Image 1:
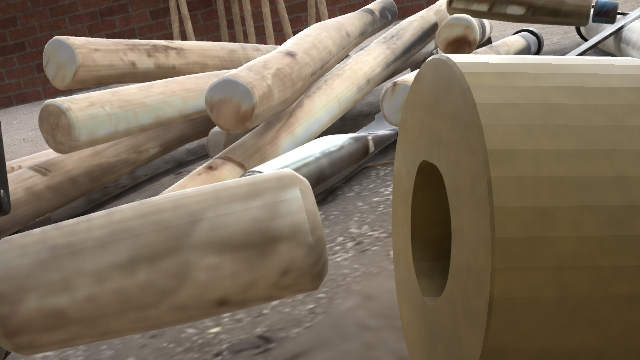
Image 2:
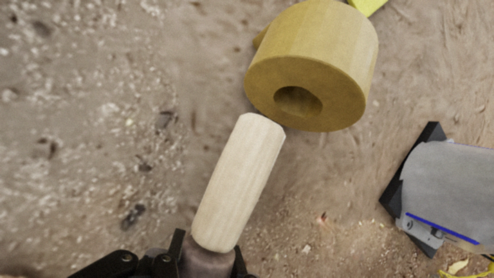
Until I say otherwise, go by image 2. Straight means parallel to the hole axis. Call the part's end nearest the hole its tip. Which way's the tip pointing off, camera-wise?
Toward the camera.
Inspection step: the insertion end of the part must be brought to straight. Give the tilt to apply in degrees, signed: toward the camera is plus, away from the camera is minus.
-14°
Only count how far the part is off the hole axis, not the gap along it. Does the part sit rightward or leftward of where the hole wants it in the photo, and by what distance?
Leftward, 19.4 mm
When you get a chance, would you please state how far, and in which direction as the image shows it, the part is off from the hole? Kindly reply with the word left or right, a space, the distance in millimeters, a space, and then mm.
left 19.4 mm
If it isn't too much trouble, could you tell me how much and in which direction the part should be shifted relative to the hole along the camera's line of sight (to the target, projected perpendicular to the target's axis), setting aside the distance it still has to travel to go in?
7.2 mm away from the camera
